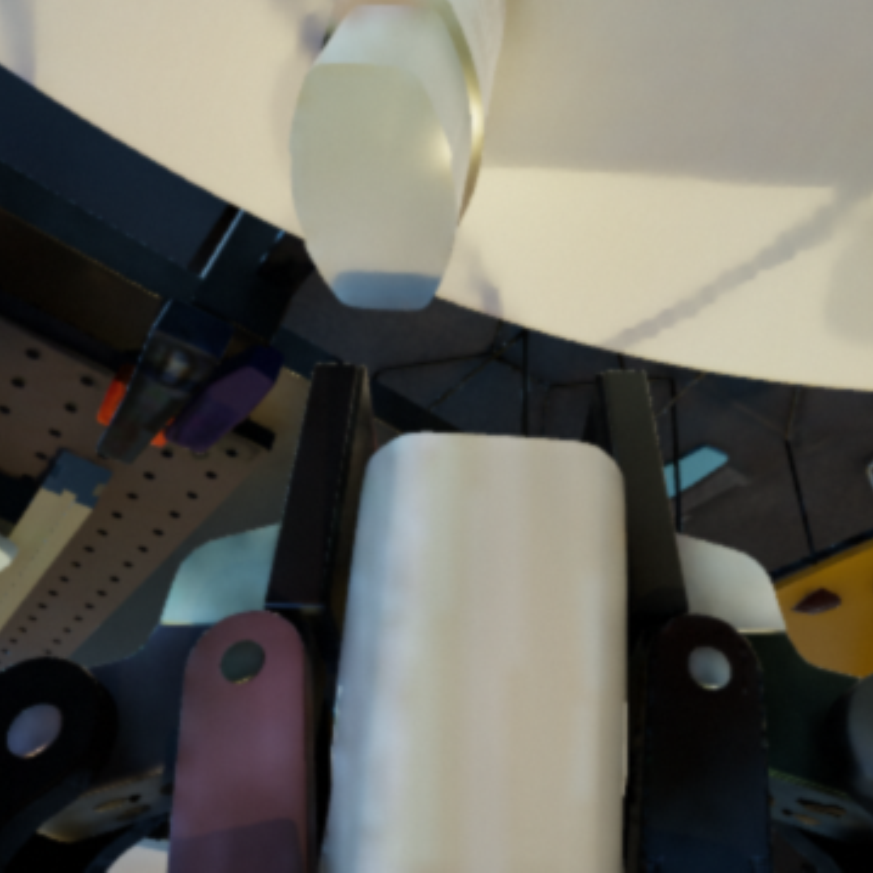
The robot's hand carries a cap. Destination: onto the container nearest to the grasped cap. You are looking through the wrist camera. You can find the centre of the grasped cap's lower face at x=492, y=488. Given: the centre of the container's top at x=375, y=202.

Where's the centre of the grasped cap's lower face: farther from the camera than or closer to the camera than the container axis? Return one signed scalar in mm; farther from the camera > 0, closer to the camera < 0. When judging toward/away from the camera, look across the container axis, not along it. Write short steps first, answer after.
Leading end at x=492, y=488, container at x=375, y=202
Gap along the axis ≈ 42.1 mm
Pushed straight on, it lands at x=506, y=281
Its miss has a component of 49.5 px farther from the camera
Scale that way ≈ 5.57 px/mm
Offset = 49.5 / 5.57 = 8.9 mm
Final answer: +8.9
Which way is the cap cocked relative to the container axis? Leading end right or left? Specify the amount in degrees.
5° left
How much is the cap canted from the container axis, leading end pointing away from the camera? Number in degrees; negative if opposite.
-27
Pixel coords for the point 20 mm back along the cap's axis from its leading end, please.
x=482, y=672
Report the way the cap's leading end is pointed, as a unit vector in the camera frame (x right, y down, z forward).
[0.06, -0.94, 0.34]
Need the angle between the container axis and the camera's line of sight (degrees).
31
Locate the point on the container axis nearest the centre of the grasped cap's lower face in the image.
x=305, y=399
